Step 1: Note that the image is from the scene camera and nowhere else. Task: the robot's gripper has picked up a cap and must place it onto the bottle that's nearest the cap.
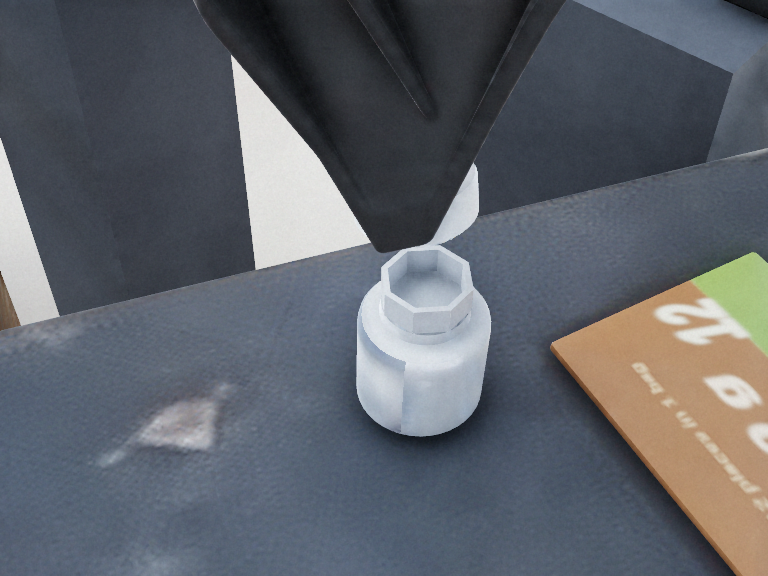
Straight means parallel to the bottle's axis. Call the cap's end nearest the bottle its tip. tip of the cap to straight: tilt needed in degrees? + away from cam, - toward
+10°
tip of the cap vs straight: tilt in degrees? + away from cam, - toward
-10°
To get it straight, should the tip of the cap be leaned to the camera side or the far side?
Lean it 10° to the far side.
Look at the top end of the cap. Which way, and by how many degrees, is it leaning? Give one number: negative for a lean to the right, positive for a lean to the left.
+7°
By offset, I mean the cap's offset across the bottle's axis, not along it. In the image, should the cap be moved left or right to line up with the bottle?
Right
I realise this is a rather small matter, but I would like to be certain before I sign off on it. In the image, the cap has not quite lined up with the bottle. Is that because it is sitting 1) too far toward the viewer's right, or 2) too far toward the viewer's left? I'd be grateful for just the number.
2
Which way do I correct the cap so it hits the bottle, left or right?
right
